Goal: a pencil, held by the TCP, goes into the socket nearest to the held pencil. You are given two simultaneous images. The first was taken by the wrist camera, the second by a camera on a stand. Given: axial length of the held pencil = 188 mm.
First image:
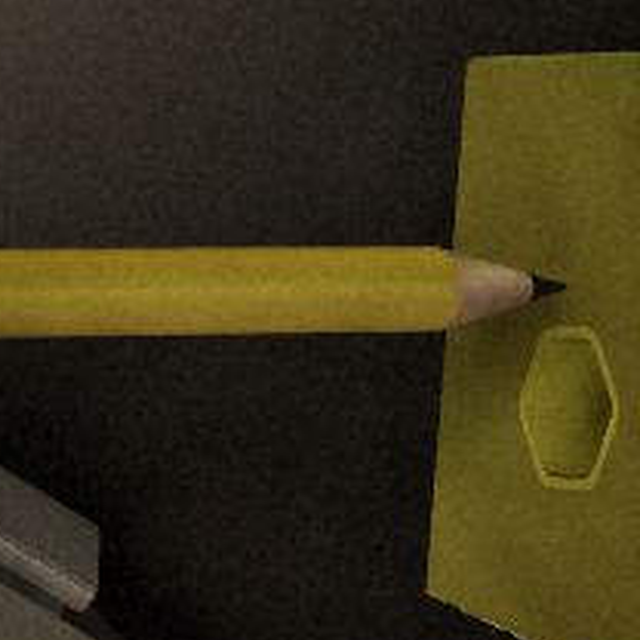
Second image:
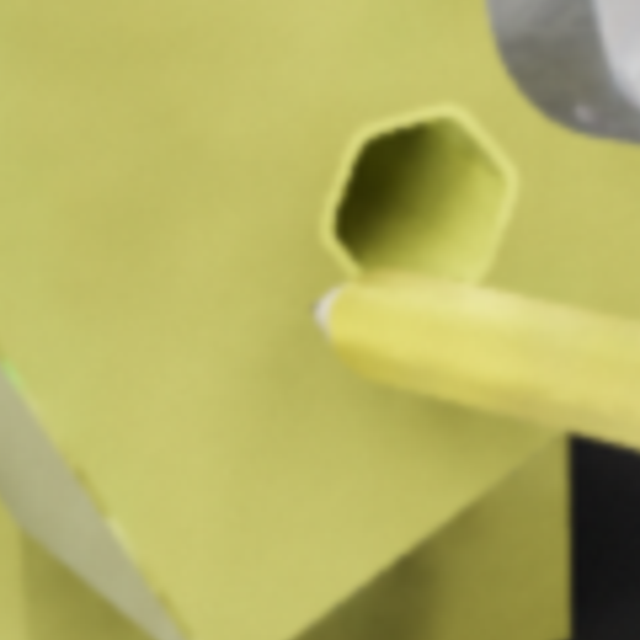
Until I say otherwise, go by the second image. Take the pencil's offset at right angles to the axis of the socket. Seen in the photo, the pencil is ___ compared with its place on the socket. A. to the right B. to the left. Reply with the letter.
B
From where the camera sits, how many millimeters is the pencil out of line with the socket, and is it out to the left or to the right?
8 mm, to the left
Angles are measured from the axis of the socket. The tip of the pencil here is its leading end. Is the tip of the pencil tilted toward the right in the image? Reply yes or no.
yes
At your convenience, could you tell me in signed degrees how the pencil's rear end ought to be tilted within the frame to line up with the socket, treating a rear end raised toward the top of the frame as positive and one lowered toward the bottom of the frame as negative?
-11°
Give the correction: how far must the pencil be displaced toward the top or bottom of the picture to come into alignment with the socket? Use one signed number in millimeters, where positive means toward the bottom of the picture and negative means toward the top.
-6 mm
